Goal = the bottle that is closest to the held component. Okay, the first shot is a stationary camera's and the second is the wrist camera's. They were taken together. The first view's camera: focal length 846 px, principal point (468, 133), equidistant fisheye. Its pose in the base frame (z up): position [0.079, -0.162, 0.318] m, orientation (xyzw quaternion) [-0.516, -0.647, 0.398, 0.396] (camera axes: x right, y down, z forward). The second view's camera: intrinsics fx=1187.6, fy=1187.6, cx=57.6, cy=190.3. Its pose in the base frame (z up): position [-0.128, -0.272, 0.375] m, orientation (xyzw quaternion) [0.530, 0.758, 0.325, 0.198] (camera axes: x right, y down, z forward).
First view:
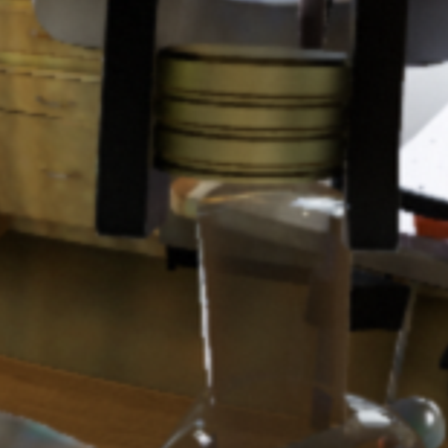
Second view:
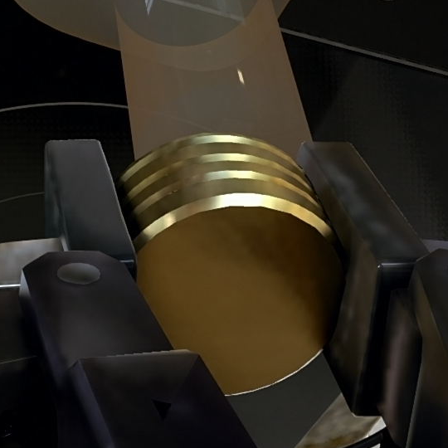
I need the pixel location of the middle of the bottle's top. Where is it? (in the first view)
(275, 208)
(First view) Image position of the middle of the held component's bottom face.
(251, 163)
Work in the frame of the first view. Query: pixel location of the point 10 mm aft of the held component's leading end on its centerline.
(253, 96)
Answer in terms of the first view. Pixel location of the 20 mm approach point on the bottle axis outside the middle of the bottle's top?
(276, 87)
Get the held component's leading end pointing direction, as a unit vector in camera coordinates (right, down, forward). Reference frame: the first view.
[-0.07, 0.99, 0.14]
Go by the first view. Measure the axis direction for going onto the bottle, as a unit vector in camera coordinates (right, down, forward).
[-0.10, 0.92, 0.37]
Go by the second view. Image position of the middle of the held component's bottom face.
(206, 232)
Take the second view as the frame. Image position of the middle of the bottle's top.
(225, 168)
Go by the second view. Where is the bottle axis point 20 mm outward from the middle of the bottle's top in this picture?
(248, 277)
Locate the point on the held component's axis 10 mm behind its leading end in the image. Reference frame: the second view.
(220, 274)
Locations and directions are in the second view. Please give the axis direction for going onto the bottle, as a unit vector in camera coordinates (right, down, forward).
[-0.04, -0.70, 0.71]
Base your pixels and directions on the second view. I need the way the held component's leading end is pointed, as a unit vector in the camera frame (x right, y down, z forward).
[-0.07, -0.51, 0.86]
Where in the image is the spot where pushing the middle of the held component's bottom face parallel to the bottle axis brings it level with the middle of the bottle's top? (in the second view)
(197, 185)
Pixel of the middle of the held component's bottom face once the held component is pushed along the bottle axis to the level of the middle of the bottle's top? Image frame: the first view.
(251, 218)
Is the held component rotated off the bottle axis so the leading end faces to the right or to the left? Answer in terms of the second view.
left
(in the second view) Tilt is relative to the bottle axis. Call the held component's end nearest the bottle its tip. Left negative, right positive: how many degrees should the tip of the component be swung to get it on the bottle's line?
4°
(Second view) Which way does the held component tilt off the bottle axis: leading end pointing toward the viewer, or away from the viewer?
away
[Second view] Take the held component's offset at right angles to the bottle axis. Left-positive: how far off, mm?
4 mm
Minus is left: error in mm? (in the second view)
-4 mm
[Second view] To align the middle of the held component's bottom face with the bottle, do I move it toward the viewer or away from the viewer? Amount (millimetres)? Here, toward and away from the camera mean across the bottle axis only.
2 mm toward
